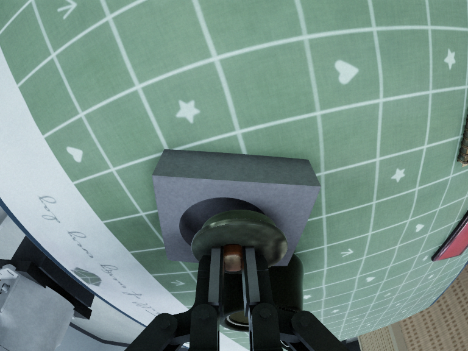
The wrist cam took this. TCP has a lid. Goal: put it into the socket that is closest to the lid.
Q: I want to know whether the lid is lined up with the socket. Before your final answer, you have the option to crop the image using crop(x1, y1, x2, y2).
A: crop(170, 110, 400, 340)
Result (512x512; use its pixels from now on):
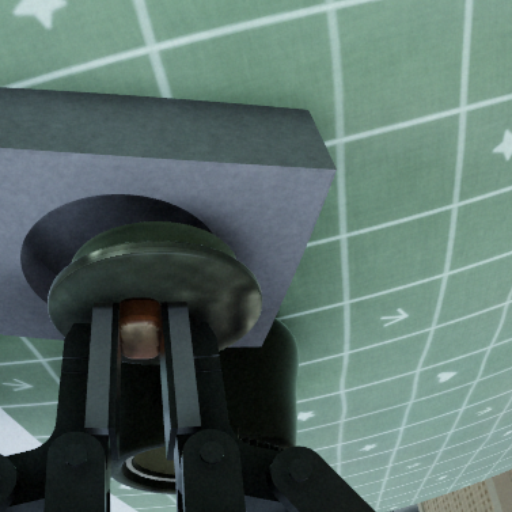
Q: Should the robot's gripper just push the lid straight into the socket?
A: Not yet. Tilt the lid's tail end 4° closer to the camera, pivoting on its leading end. Shift the lid 10 mm left and 1 mm farther from the camera. Then guide it straight in.
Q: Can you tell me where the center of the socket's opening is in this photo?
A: (121, 270)
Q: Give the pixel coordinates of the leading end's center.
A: (154, 276)
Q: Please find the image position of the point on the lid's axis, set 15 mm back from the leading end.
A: (155, 320)
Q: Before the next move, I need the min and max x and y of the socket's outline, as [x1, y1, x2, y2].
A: [20, 194, 222, 326]
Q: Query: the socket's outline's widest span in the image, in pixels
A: 202
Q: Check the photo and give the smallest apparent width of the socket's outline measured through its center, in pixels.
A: 132
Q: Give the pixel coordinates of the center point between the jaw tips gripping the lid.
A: (140, 342)
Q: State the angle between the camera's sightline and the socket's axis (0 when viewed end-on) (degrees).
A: 50
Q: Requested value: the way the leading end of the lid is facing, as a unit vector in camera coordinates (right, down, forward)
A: [0.00, -0.64, 0.77]
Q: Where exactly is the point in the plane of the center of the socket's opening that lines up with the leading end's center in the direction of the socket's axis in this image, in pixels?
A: (154, 267)
